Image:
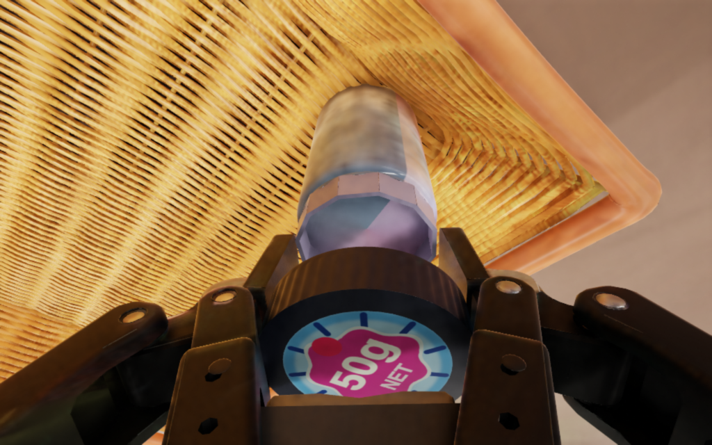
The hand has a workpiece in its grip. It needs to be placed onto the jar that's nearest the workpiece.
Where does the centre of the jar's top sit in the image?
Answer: (366, 248)

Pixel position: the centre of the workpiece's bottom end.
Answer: (366, 322)

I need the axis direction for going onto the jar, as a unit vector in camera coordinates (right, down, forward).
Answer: [0.03, -0.67, 0.74]

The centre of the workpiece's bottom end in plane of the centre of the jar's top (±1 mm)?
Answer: No

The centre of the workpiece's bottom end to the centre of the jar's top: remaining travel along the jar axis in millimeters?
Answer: 26.9 mm

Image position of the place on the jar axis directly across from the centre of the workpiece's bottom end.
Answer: (366, 322)

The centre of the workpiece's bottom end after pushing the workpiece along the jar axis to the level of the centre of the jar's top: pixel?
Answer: (367, 248)

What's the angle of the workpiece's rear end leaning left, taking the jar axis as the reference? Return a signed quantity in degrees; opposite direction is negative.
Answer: 1

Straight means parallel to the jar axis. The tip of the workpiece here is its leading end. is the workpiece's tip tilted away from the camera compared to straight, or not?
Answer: yes
